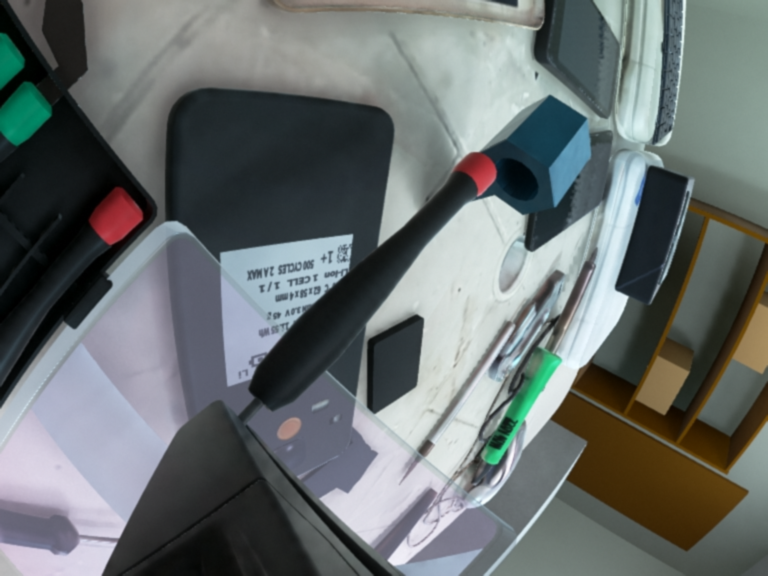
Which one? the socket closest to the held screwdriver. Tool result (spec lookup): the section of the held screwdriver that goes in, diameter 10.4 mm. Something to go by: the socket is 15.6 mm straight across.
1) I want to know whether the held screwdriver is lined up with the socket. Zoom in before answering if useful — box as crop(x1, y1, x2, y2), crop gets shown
crop(360, 50, 590, 280)
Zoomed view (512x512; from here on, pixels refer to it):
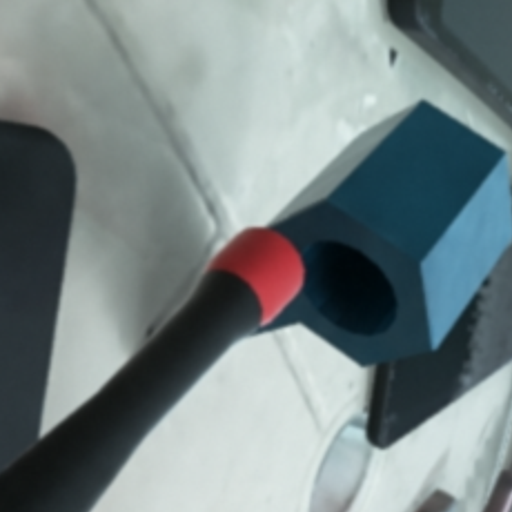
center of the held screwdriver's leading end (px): (269, 260)
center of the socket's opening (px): (346, 289)
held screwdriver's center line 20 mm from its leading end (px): (189, 343)
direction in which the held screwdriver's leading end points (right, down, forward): [0.59, -0.65, 0.47]
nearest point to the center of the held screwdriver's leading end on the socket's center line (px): (311, 330)
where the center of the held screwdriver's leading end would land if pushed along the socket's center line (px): (306, 222)

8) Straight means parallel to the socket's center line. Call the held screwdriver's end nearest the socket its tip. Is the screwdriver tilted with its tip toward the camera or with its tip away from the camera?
It's tilted 11.5° with its tip away from the camera.

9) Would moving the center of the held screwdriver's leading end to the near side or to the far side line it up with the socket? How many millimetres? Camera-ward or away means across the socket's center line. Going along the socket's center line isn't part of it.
5 mm to the far side

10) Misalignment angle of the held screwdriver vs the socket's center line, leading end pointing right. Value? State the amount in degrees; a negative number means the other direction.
-0.7

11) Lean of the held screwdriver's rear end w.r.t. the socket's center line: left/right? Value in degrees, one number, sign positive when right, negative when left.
0.7
